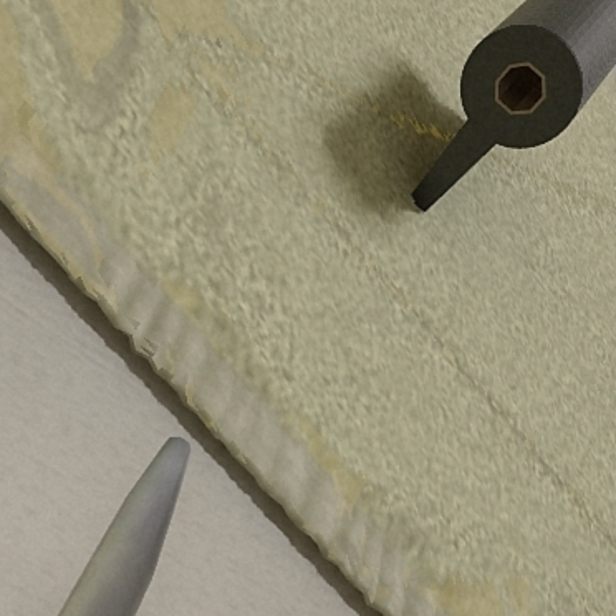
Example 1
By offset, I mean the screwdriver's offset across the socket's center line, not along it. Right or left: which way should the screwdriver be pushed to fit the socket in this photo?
It should be pushed to the left.

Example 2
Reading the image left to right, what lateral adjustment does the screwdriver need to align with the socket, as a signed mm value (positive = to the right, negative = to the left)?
-1.4 mm

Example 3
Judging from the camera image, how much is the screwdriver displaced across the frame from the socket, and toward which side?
1.4 mm toward the right

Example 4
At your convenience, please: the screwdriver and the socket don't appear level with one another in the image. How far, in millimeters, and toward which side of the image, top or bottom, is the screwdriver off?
Toward the top, 3.4 mm

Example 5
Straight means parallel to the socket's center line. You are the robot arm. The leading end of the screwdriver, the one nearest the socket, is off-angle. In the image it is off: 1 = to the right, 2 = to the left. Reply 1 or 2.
2

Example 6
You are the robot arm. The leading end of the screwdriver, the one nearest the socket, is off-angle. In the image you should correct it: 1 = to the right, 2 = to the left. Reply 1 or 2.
1

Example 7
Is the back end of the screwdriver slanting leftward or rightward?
It slants rightward.

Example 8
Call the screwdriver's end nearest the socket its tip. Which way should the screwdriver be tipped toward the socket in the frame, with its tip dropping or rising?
dropping

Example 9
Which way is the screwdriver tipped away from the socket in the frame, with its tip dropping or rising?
rising

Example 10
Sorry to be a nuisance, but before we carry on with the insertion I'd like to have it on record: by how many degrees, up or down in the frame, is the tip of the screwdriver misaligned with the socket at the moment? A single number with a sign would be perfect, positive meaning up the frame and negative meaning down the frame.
+12°
